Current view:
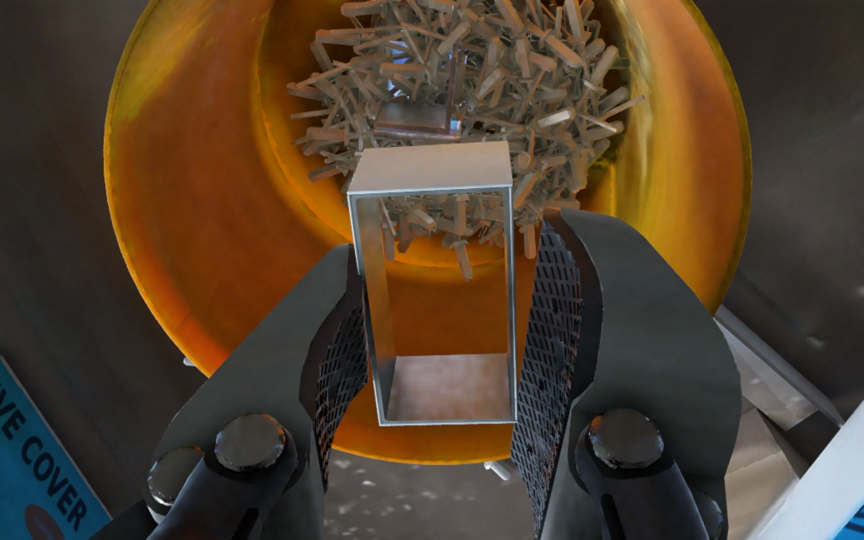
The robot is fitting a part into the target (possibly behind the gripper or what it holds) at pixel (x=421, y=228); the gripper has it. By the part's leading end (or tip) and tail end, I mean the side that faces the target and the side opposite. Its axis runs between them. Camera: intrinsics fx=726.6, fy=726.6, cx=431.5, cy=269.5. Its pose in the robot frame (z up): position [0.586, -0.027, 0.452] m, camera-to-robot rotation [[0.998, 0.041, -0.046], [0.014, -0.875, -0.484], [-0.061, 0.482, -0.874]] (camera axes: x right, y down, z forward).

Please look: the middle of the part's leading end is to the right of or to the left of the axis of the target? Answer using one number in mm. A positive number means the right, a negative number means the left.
5
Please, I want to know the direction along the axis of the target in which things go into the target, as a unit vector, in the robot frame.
[0.00, 0.00, -1.00]
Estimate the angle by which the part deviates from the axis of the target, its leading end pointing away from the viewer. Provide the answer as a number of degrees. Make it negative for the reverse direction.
0.6
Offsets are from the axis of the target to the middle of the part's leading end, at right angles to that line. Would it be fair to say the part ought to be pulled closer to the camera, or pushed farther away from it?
pulled
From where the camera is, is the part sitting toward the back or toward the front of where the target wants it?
back
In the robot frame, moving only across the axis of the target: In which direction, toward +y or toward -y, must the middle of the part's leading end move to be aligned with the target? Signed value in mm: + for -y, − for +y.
-6
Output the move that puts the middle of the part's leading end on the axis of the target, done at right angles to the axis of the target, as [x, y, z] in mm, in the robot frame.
[-4.4, 6.0, 0.0]
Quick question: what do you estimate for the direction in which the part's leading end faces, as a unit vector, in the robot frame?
[-0.01, -0.01, -1.00]
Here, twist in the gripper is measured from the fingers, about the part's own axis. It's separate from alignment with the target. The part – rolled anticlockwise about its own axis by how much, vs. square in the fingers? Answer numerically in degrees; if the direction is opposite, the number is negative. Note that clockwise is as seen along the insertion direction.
5.4
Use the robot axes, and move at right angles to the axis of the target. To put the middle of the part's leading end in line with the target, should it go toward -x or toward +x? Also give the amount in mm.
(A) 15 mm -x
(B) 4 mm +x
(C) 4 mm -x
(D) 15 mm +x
C
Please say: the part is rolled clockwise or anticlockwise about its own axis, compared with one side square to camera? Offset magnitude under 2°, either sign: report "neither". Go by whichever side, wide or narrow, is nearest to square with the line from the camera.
anticlockwise
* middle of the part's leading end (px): [444, 260]
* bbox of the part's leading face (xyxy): [364, 140, 513, 361]
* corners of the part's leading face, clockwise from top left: [364, 148], [507, 140], [513, 357], [390, 361]
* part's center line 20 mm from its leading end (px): [439, 316]
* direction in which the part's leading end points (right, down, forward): [0.05, -0.47, 0.88]
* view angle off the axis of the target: 26.0°
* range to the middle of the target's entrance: 13.5 cm
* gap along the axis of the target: 1 mm
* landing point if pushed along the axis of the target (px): [444, 257]
